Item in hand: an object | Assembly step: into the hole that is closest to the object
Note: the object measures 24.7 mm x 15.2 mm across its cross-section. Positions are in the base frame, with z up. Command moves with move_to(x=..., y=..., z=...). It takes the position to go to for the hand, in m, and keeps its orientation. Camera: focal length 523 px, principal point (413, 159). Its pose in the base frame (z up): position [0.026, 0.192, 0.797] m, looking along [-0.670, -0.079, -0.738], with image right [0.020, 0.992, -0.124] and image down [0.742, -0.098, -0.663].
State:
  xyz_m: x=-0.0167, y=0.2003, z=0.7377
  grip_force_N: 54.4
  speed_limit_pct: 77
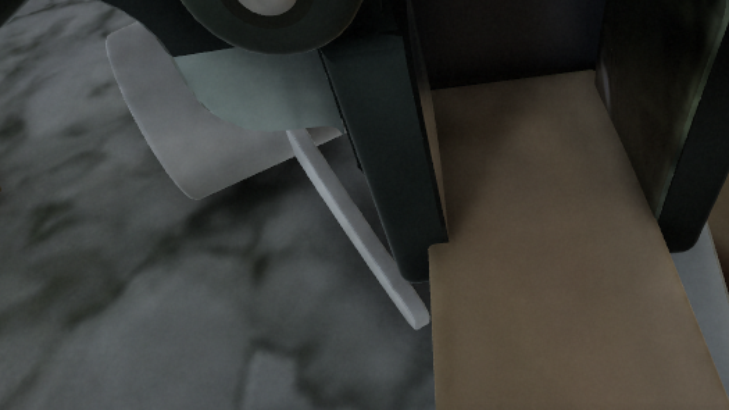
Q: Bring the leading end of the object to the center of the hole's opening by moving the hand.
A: move_to(x=-0.0196, y=0.2009, z=0.7340)

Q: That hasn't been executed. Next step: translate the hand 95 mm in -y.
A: move_to(x=-0.0167, y=0.1053, z=0.7377)
